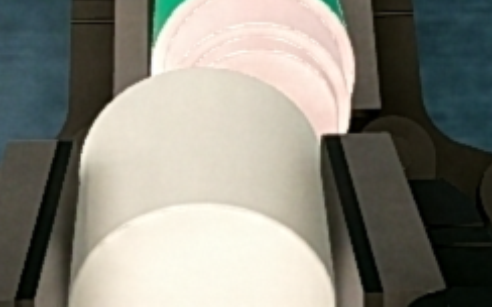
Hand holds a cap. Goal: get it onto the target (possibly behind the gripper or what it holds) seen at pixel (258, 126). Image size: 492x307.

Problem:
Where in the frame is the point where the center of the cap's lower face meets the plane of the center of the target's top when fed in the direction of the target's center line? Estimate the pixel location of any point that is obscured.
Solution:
(200, 122)
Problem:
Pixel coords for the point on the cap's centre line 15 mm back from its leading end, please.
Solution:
(202, 259)
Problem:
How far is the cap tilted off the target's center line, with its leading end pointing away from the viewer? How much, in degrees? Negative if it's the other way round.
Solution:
-9
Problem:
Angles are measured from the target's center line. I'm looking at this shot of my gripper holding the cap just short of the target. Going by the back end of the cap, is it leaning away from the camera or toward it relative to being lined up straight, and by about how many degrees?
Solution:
Away from the camera, 9°
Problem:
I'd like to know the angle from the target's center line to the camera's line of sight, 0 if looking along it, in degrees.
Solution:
24°
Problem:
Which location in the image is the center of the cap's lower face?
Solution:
(201, 171)
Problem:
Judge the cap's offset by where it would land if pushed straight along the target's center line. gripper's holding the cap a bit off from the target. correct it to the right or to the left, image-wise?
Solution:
to the right
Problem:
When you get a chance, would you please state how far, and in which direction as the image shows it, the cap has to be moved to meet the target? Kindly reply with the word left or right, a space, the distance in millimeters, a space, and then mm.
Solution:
right 7 mm
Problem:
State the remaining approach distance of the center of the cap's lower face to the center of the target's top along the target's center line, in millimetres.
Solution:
13 mm
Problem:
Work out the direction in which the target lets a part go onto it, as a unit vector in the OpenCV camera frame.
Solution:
[-0.02, -0.22, 0.98]
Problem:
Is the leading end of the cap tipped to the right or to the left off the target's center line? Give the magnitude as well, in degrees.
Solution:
right, 1°
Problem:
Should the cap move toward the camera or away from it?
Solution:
away
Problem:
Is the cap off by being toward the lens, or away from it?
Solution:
Toward the lens, 1 mm.
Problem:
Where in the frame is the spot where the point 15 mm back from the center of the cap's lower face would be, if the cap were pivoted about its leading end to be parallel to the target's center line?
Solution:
(204, 238)
